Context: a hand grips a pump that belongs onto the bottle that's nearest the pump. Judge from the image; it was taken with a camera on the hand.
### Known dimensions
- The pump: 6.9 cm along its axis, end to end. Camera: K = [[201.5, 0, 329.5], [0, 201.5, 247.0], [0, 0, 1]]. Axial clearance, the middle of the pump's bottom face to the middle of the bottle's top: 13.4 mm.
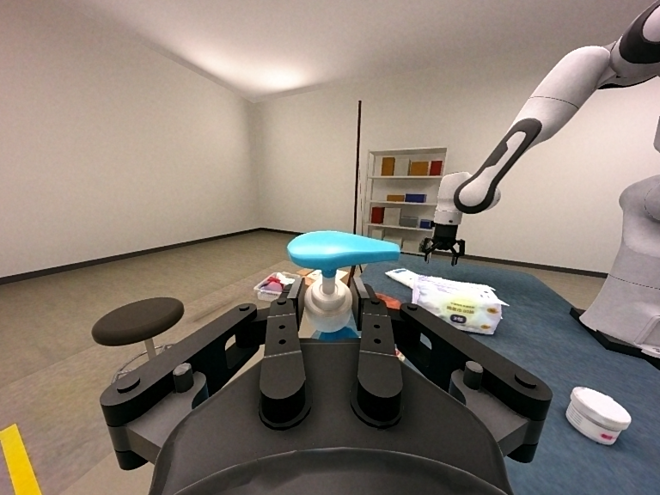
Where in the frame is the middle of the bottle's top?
(339, 337)

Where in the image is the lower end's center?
(328, 310)

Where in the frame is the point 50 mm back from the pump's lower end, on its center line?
(329, 264)

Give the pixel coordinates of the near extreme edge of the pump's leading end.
(326, 332)

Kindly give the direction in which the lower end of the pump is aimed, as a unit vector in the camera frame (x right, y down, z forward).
[-0.02, 0.77, 0.64]

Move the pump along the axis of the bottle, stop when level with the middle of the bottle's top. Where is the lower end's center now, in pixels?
(327, 325)

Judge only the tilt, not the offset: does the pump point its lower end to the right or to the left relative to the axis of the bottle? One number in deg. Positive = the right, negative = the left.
0

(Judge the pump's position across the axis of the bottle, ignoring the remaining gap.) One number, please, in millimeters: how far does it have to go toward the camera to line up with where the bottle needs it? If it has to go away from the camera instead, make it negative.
+13 mm

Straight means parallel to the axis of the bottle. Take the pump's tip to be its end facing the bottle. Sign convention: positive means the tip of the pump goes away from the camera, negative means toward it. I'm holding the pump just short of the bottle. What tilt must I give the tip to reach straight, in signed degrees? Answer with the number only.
-24

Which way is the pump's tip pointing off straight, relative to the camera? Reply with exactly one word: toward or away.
away

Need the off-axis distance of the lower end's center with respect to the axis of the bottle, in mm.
16 mm
